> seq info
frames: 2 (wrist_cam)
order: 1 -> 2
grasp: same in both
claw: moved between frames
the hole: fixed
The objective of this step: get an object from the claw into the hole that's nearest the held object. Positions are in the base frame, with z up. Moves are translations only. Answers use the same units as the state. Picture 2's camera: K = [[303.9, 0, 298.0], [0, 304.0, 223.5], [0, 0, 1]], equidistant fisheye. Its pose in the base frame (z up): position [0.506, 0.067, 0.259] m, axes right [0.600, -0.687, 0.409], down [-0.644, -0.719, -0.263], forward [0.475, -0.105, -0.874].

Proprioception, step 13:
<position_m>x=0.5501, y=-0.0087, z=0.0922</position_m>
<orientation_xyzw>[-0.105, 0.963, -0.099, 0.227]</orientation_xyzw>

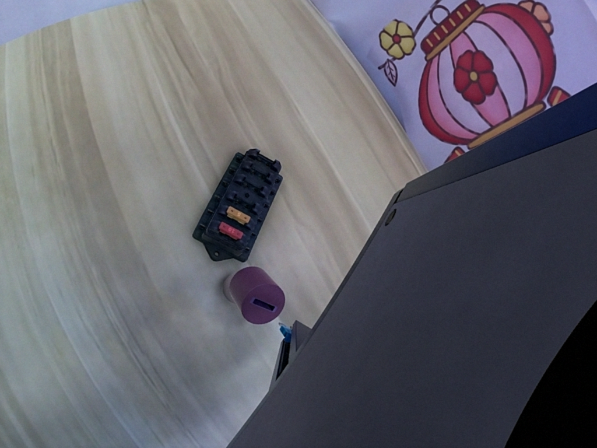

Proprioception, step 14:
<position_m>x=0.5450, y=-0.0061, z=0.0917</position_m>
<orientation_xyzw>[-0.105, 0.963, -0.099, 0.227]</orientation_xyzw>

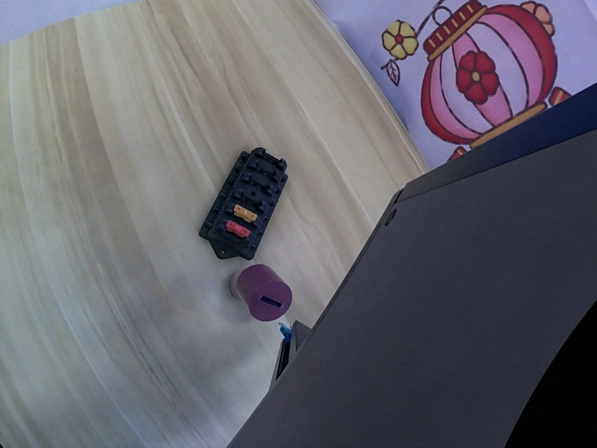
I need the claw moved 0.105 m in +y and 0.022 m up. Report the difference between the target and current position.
x=0.0000, y=0.1050, z=0.0220
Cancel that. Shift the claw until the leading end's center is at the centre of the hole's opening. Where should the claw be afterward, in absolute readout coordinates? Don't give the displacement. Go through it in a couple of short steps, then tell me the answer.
Now at x=0.5450, y=-0.0061, z=0.0917
Move by x=0.0108, y=0.0111, z=-0.0258
x: 0.5450 + 0.0108 = 0.5558
y: -0.0061 + 0.0111 = 0.0050
z: 0.0917 - 0.0258 = 0.0659
So: x=0.5558, y=0.0050, z=0.0659
